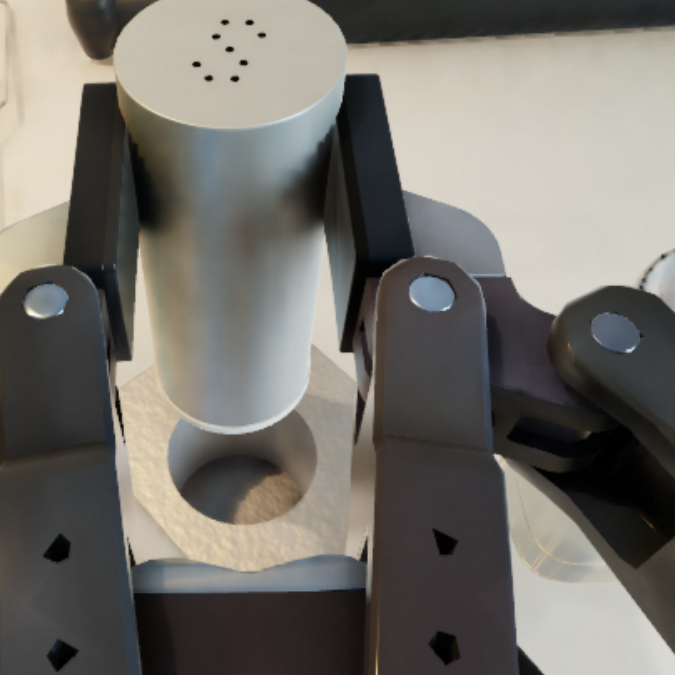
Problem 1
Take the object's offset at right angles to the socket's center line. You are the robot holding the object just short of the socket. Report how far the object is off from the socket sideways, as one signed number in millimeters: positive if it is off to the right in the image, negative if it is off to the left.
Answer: -3 mm

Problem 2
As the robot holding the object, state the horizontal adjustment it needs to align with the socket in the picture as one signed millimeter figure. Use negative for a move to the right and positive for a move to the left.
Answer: -3 mm

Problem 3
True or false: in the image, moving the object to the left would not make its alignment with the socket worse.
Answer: False

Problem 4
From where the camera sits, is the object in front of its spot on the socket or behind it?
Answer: behind

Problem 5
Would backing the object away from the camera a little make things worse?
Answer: Yes

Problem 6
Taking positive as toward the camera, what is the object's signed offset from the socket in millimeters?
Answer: -5 mm
